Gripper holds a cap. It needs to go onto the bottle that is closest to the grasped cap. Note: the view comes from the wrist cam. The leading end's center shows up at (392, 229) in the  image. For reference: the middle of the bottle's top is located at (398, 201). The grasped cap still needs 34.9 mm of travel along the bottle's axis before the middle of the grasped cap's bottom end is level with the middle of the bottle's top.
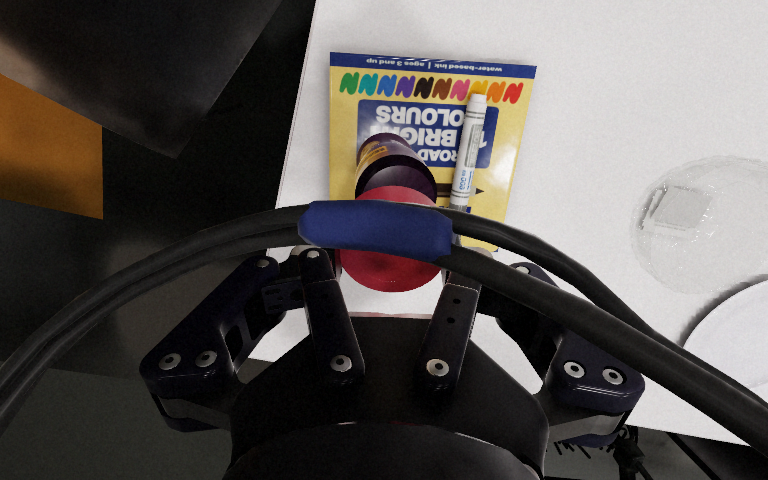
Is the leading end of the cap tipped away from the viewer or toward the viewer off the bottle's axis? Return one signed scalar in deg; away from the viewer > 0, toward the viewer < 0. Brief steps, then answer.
Leading end at (392, 229)
20 mm back along its center line: (392, 255)
If it were straight, that would be at (396, 246)
The difference has a component of 8.6 px away from the viewer
At about 2.01 px/mm, that's 8.6 / 2.01 = 4.3 mm
Its back end leans asin(4.3 / 20) = 12° that way, so its leading end points toward the viewer
Answer: -12

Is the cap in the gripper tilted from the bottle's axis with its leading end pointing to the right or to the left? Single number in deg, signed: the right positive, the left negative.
9

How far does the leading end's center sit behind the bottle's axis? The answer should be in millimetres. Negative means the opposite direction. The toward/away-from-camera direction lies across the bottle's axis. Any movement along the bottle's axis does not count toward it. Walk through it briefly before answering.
Leading end at (392, 229), bottle at (398, 201)
Gap along the axis ≈ 34.9 mm
Pushed straight on, it lands at (387, 206)
Its miss has a component of 1.2 px away from the viewer
Scale that way ≈ 1.65 px/mm
Offset = 1.2 / 1.65 = 0.7 mm
Answer: 0.7

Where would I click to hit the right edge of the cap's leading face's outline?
(442, 220)

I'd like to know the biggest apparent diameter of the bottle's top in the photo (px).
73

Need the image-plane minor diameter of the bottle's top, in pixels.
69

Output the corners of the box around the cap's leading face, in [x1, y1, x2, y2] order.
[342, 185, 443, 266]

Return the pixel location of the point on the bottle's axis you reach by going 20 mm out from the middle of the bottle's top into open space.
(402, 213)

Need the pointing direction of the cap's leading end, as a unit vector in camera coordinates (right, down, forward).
[0.03, -0.62, 0.79]

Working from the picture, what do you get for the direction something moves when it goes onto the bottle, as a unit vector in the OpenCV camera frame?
[-0.07, -0.40, 0.91]

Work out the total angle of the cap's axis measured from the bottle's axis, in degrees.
15

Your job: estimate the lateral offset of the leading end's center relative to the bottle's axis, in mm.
6.7
